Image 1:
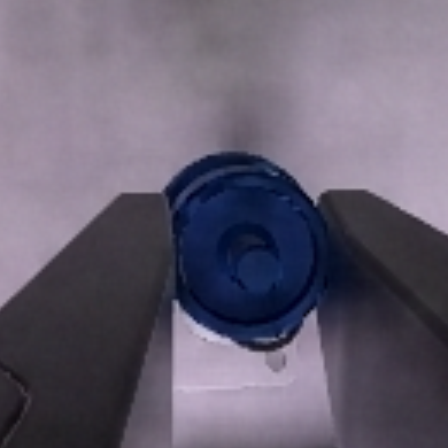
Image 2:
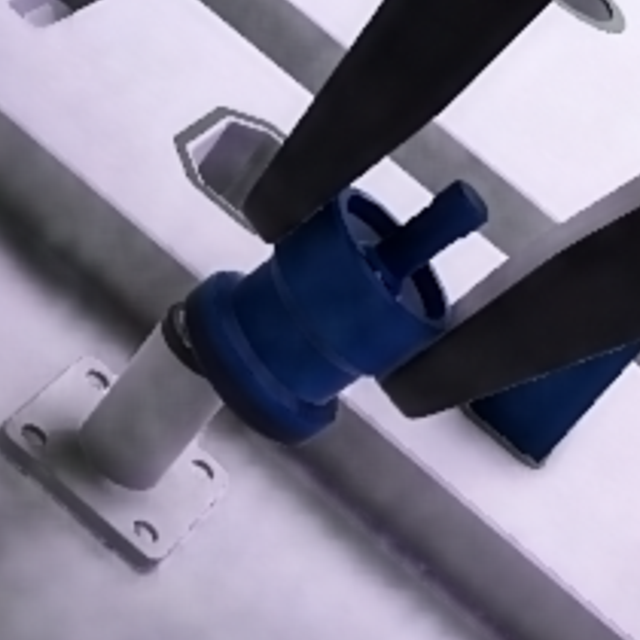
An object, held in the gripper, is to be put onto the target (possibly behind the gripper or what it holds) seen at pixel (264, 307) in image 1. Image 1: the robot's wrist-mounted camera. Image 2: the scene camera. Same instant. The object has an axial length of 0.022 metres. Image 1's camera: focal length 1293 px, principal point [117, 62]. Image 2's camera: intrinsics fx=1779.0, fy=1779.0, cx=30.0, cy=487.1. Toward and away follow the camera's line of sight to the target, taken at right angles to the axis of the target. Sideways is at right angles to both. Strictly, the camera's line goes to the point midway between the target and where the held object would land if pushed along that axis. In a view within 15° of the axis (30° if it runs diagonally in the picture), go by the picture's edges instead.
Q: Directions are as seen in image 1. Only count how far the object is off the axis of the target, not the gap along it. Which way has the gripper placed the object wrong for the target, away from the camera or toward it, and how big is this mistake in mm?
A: Toward the camera, 4.6 mm.

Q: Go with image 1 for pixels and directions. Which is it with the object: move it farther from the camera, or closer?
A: Move it farther from the camera, 4.6 mm.

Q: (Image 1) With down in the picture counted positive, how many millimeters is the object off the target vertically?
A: -6.7 mm

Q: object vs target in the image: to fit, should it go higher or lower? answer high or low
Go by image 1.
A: low

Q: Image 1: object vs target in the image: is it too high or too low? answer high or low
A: high

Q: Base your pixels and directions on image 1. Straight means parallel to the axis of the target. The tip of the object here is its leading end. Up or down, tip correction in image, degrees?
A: Down 9°

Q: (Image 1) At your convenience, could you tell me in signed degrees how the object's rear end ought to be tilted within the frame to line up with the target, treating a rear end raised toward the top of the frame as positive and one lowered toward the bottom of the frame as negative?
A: +9°

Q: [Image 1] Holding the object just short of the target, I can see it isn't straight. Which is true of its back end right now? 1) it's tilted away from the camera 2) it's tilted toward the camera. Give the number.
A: 2
